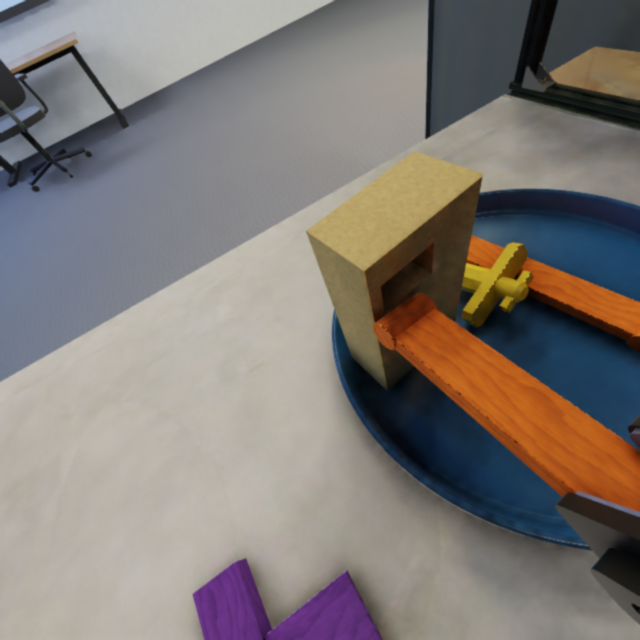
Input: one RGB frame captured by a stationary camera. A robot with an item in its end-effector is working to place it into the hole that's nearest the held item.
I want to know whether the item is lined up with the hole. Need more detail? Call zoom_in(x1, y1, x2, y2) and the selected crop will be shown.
zoom_in(330, 170, 640, 480)
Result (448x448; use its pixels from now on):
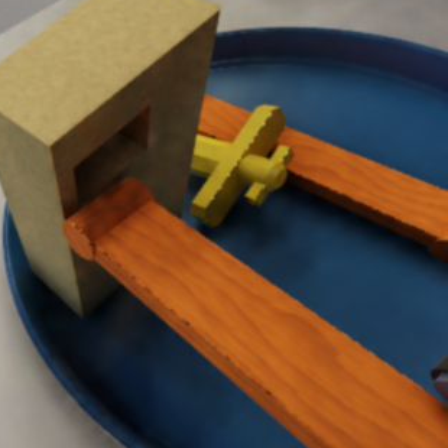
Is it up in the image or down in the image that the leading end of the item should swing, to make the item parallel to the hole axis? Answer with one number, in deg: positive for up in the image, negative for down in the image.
-1.1
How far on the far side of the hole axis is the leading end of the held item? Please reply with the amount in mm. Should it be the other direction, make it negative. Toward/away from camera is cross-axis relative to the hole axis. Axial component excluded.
4.0
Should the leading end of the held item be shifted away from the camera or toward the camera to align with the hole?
toward
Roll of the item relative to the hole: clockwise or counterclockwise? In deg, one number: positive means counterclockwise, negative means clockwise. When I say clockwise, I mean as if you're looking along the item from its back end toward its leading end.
-6.2
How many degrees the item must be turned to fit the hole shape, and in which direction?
6.2° counterclockwise
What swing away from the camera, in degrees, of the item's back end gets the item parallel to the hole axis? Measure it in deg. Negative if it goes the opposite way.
2.2
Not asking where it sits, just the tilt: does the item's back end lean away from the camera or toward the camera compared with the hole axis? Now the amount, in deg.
toward, 2.2°
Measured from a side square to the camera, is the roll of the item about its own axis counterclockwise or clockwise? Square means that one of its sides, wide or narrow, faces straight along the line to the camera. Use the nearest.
clockwise
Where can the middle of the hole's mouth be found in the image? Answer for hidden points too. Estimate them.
(113, 157)
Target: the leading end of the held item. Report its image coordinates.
(92, 205)
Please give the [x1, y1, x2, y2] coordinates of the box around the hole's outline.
[73, 104, 150, 207]
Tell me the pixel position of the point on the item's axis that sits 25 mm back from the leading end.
(154, 254)
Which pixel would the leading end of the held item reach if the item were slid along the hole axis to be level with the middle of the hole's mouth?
(87, 201)
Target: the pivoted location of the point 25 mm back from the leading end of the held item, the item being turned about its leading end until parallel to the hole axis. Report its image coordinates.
(156, 253)
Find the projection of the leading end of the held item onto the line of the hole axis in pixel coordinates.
(118, 161)
